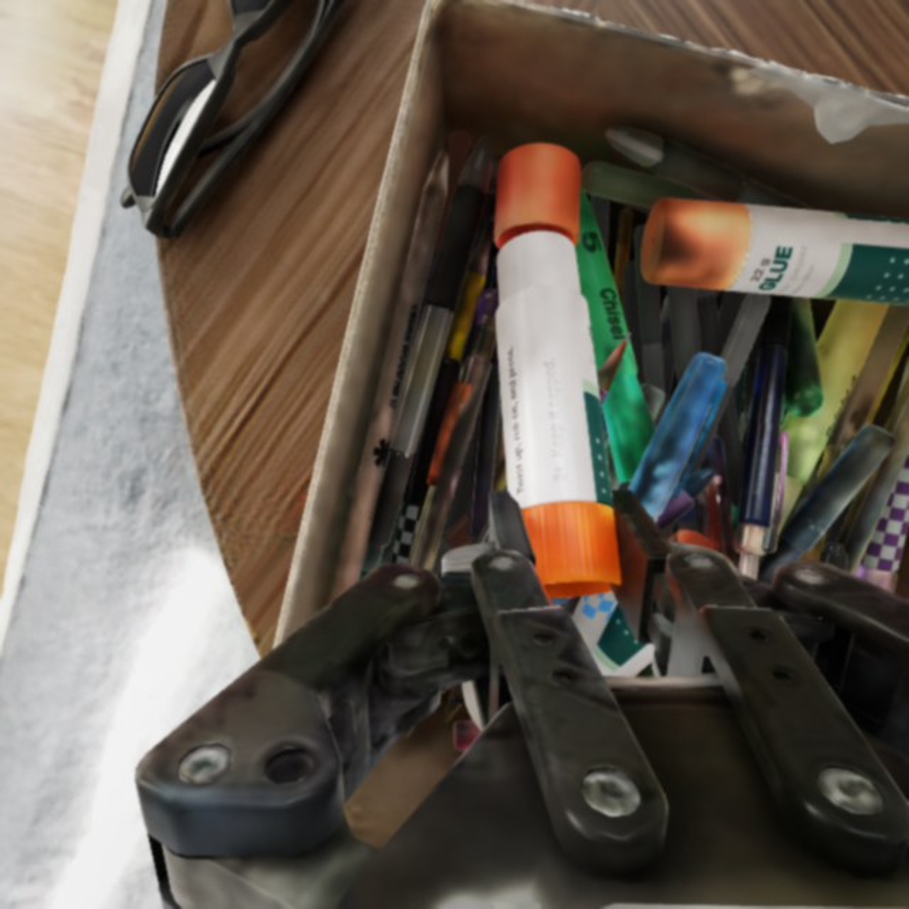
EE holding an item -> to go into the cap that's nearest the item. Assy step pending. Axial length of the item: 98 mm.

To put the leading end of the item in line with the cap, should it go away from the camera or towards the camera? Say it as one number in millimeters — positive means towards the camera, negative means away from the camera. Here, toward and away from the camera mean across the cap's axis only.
-8
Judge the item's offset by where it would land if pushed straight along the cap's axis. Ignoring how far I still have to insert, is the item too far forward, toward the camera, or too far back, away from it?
It's too far forward.
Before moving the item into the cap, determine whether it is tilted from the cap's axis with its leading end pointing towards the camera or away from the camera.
away
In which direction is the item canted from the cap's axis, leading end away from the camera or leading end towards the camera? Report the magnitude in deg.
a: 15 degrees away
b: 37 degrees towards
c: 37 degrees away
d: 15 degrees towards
a
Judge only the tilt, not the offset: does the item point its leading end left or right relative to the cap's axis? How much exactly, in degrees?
7 degrees left
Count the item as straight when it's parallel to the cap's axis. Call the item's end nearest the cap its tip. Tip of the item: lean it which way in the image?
Right
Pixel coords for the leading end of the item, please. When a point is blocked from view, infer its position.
(535, 257)
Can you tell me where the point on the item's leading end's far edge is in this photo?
(535, 281)
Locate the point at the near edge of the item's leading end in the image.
(535, 231)
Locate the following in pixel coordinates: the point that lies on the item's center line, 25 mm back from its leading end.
(542, 330)
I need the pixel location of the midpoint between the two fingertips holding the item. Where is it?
(558, 524)
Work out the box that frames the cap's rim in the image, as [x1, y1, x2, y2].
[497, 223, 575, 257]
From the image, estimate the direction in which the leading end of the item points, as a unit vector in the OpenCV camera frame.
[-0.04, -0.93, 0.36]
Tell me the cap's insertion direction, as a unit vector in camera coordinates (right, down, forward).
[0.05, -0.99, 0.10]
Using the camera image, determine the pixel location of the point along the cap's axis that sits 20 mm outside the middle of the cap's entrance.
(533, 303)
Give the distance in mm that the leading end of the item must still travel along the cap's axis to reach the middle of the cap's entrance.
9 mm
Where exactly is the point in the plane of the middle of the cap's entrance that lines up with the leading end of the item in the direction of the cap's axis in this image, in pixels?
(536, 230)
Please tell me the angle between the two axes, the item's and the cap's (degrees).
16
